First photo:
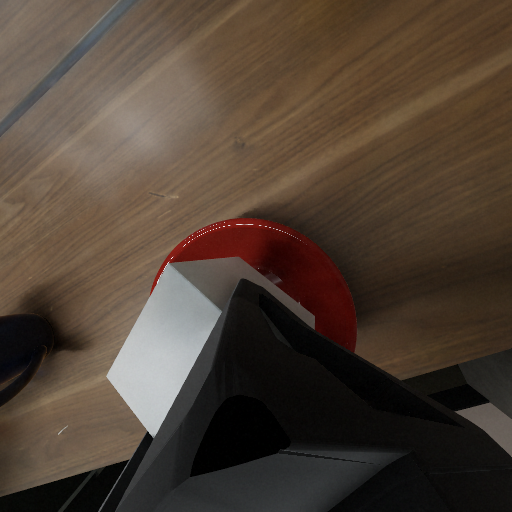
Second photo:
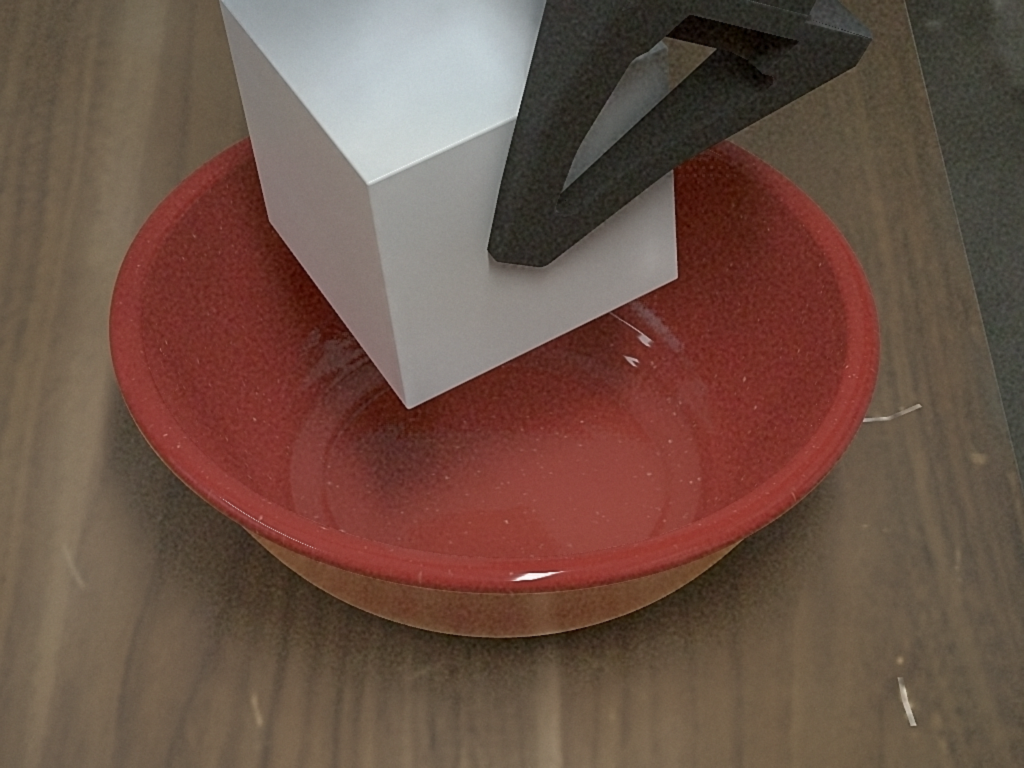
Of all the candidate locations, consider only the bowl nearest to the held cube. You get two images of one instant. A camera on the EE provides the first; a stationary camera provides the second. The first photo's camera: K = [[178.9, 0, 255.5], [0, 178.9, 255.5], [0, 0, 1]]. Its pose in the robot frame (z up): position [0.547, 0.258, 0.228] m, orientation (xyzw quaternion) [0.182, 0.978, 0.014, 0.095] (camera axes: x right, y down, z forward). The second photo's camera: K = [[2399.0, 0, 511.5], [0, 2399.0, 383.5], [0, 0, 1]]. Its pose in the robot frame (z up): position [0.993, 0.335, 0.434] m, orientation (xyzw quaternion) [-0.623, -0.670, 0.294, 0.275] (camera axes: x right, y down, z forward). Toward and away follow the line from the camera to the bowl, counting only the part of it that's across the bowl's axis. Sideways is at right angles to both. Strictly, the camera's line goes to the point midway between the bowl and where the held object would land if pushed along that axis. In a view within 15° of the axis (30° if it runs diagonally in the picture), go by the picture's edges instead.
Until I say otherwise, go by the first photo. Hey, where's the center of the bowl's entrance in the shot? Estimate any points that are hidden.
(242, 327)
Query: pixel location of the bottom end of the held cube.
(248, 319)
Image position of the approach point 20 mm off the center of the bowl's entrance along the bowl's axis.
(234, 341)
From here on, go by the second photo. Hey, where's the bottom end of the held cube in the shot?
(469, 249)
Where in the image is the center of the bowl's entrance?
(496, 303)
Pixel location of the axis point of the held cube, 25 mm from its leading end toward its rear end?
(458, 166)
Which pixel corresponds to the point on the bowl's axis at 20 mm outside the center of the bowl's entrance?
(496, 231)
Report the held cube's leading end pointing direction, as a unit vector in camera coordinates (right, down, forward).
[0.08, 0.65, 0.76]
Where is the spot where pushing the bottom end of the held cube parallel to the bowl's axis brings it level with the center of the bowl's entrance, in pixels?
(469, 274)
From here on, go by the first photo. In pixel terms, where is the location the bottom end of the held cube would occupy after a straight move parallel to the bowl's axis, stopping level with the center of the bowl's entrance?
(250, 315)
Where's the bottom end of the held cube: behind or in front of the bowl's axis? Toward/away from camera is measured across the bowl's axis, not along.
in front
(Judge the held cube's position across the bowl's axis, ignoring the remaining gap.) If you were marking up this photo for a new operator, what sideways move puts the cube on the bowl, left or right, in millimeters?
Left, 1.2 mm
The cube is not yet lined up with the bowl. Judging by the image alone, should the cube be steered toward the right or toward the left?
Toward the left
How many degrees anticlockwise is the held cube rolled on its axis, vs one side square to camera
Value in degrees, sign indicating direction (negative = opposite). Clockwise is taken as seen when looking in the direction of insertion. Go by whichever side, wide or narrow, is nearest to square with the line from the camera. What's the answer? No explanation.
+7
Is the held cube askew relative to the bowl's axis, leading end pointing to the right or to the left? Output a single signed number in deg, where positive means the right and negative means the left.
+8
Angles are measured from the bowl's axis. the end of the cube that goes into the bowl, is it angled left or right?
right
